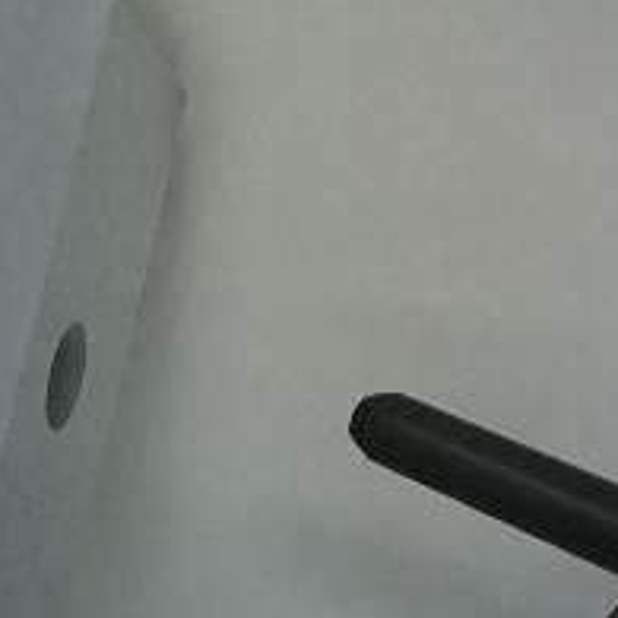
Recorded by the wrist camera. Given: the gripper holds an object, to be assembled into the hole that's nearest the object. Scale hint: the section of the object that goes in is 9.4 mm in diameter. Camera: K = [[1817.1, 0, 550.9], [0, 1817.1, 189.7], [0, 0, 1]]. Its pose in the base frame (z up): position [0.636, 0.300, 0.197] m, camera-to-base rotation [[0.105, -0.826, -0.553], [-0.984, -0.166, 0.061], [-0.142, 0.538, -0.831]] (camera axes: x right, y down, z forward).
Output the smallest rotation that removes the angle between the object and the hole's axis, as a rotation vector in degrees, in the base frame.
[13, 0, 6]

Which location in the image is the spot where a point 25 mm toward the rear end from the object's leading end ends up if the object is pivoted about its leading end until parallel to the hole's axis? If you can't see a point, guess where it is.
(573, 451)

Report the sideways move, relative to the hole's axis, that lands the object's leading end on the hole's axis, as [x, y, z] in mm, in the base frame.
[-1.3, 0.0, 1.0]

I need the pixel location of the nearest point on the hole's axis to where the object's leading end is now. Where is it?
(351, 426)

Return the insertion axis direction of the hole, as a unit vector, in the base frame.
[0.00, 1.00, 0.00]

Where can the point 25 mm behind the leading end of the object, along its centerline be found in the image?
(557, 502)

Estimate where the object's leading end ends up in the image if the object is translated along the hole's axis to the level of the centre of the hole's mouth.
(69, 362)

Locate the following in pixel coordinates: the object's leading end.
(353, 412)

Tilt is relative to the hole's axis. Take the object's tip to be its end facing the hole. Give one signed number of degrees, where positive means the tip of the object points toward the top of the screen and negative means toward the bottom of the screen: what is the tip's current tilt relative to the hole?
13

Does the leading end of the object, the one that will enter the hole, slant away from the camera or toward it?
away

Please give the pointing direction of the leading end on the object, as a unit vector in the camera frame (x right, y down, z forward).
[-0.91, -0.37, 0.18]

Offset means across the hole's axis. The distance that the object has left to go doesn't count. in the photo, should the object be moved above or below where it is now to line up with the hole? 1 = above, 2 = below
2

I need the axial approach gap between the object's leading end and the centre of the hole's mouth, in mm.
33.0 mm

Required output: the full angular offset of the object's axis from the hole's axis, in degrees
14 degrees
